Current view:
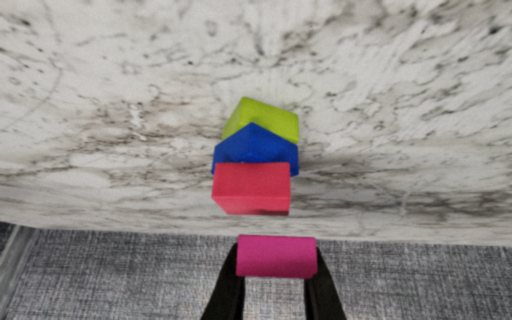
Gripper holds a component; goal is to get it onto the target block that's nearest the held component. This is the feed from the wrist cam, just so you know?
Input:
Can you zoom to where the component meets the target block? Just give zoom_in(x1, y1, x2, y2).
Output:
zoom_in(200, 120, 400, 320)
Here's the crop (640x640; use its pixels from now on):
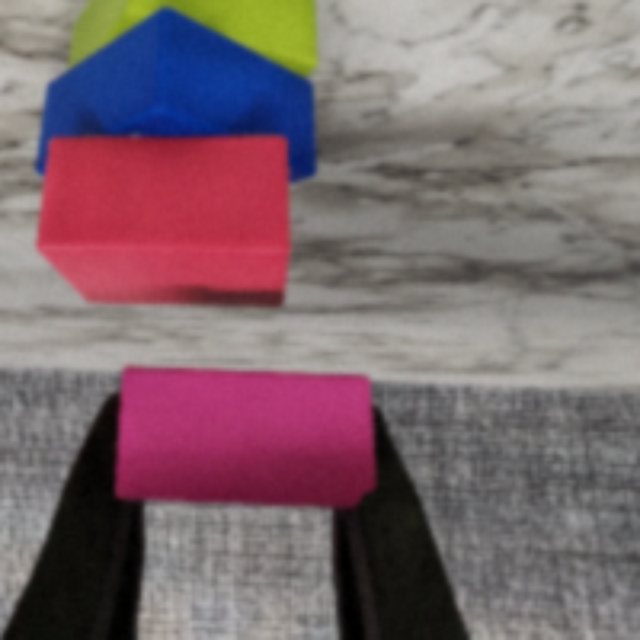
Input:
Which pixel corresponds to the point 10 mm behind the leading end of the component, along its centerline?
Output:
(237, 456)
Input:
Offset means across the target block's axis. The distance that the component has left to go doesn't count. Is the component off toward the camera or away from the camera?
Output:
away from the camera
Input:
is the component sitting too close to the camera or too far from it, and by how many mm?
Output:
too far from the camera, 8.7 mm
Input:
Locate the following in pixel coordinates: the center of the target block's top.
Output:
(173, 282)
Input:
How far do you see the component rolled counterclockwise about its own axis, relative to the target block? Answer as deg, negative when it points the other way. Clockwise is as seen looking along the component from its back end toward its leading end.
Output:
-6
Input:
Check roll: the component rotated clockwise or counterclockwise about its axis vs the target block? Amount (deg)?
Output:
clockwise, 6°
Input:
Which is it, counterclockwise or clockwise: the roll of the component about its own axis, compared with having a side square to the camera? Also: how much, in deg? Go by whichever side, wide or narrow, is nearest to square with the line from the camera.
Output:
clockwise, 4°
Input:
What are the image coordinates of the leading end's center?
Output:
(237, 377)
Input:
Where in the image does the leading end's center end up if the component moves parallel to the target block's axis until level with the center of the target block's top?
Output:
(238, 300)
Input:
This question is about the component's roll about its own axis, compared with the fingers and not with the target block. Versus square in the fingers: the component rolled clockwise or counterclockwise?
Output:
clockwise
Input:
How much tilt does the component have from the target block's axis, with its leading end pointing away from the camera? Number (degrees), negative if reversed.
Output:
-4
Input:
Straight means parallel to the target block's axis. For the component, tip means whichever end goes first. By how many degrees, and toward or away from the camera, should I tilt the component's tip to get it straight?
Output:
4 degrees, away from the camera.
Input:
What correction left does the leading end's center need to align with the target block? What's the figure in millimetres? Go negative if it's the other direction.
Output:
+9.2
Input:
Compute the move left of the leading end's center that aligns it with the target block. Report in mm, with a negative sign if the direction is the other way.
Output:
+9.2
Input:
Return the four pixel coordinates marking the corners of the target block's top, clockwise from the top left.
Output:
(31, 249), (292, 253), (285, 309), (85, 304)
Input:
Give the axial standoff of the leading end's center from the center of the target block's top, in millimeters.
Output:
10.7 mm
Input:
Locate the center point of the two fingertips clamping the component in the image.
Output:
(240, 416)
